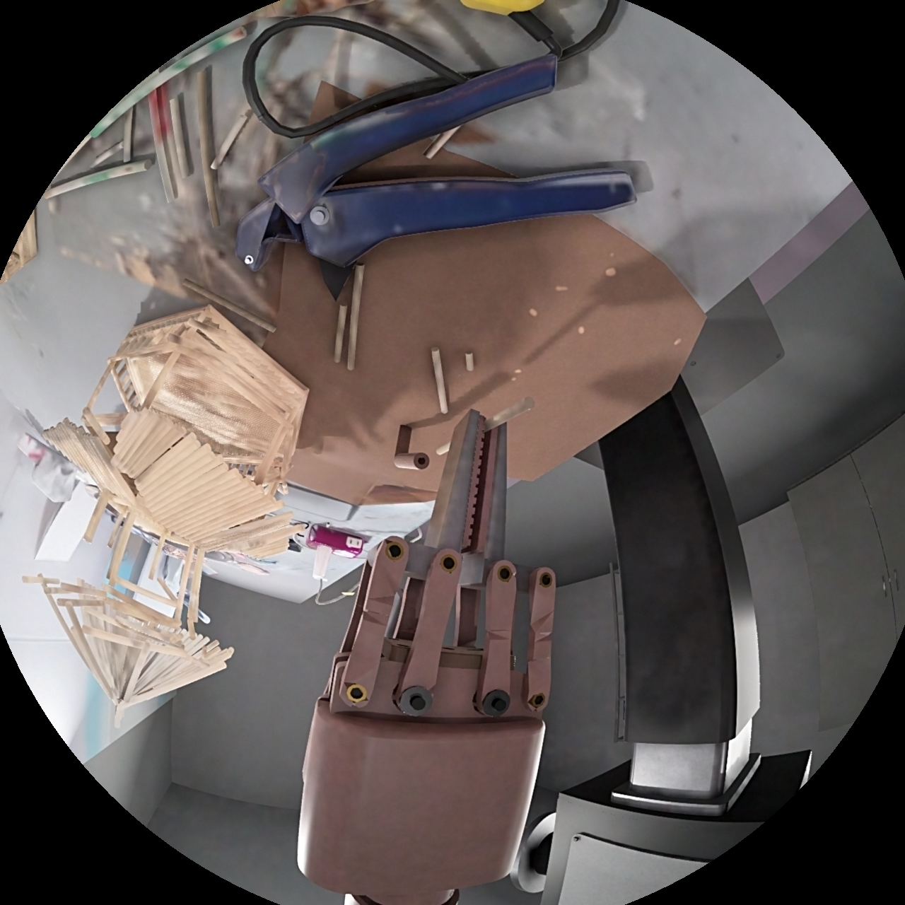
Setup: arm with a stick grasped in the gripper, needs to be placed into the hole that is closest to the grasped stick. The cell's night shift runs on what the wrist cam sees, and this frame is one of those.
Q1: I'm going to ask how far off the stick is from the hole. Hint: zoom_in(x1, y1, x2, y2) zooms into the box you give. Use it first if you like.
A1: zoom_in(390, 410, 490, 510)
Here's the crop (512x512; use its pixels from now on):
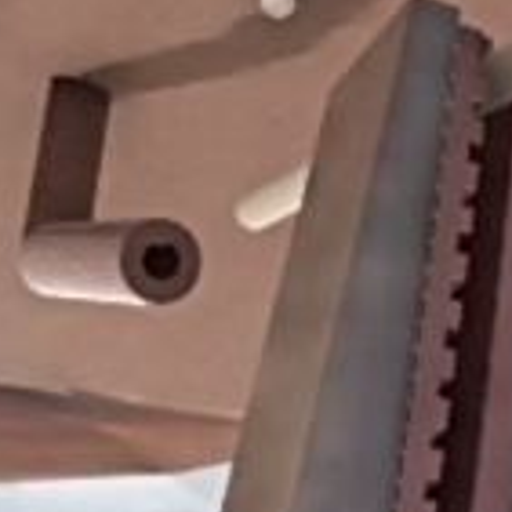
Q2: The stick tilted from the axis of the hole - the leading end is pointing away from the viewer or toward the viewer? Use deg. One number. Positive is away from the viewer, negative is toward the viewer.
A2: 4
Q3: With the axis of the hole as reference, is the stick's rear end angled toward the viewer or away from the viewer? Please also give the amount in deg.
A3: 4° toward
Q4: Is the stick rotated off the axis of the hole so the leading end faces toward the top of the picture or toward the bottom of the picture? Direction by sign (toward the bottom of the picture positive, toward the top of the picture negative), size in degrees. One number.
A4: 8
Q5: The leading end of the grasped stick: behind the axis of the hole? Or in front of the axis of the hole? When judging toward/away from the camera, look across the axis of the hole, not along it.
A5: behind
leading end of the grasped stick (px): (253, 211)
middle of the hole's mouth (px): (161, 261)
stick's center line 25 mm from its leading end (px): (322, 174)
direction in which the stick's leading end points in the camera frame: [-0.33, 0.16, 0.93]
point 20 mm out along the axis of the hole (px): (215, 262)
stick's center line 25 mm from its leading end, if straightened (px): (338, 206)
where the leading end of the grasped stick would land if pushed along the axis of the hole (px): (216, 213)
